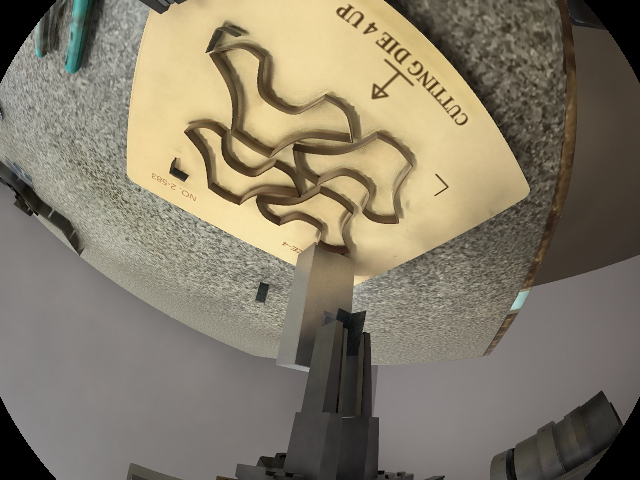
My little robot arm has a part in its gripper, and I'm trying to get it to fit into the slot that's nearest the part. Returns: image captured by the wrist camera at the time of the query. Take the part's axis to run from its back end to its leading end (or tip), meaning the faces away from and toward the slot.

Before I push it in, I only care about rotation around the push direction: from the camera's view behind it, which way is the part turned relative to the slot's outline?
Clockwise
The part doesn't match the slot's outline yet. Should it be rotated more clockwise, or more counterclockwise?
It should be rotated more counterclockwise.
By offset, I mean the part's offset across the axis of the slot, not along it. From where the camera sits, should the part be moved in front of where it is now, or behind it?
behind
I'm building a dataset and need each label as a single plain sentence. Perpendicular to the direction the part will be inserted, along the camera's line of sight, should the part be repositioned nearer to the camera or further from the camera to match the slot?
It should be repositioned further from the camera.
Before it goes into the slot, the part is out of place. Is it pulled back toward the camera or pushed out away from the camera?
Pulled back
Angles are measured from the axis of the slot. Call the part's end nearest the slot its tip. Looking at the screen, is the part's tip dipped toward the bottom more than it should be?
No
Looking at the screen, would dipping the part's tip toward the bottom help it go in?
Yes
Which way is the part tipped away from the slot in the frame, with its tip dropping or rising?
rising
